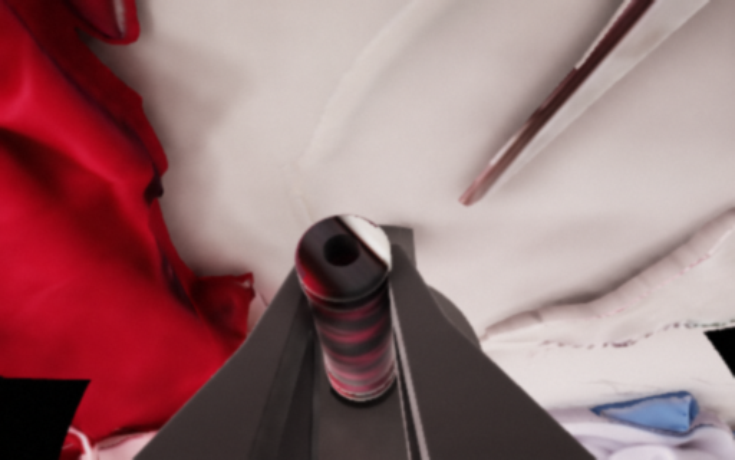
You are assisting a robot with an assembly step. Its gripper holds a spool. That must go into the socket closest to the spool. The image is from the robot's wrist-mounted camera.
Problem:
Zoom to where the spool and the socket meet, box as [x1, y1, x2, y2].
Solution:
[180, 170, 470, 460]
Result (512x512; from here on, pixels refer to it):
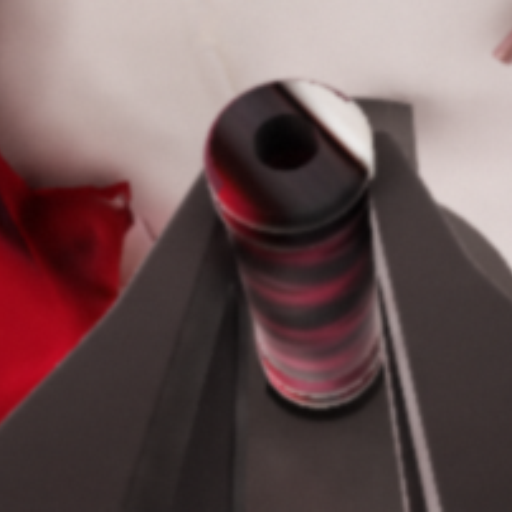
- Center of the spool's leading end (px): (322,349)
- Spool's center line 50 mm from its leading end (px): (290,163)
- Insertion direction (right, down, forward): [0.07, 0.60, 0.80]
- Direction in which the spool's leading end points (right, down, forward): [0.06, 0.57, 0.82]
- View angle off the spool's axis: 23 degrees
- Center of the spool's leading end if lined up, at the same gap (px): (315,314)
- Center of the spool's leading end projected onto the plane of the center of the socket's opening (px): (329,389)

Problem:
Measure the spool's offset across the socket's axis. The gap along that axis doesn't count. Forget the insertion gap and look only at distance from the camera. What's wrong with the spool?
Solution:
Too close to the camera.

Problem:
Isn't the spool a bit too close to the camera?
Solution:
Yes

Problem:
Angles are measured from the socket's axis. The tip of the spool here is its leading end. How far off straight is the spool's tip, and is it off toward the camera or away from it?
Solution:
2°, away from the camera

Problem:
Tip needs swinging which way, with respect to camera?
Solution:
Toward the camera.
